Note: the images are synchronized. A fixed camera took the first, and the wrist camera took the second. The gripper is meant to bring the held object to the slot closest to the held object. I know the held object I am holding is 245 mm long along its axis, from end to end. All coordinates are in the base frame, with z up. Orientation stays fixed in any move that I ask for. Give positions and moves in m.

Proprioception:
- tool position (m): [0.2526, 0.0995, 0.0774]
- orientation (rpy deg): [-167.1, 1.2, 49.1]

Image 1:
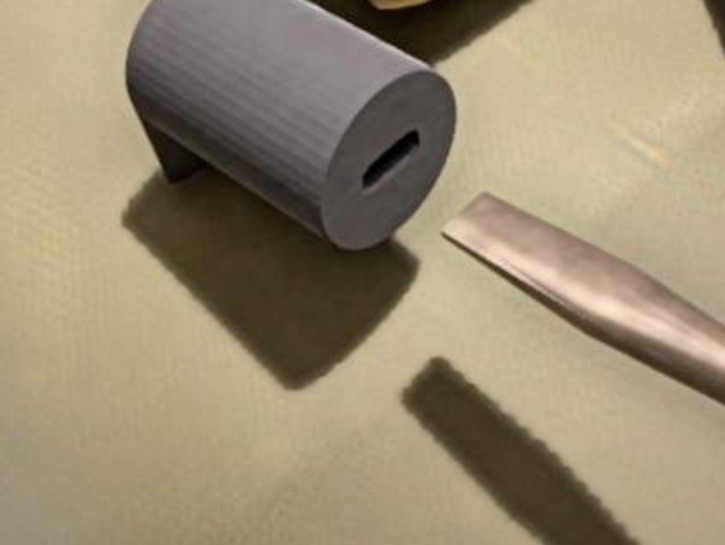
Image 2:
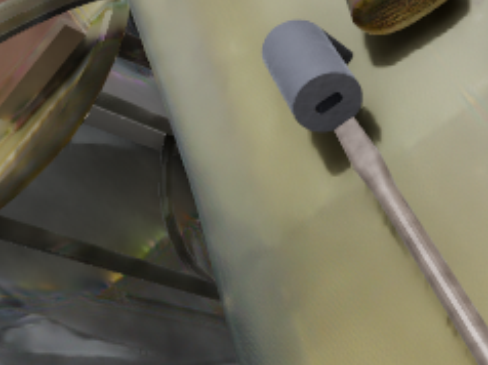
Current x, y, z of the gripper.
[0.2526, 0.0995, 0.0774]
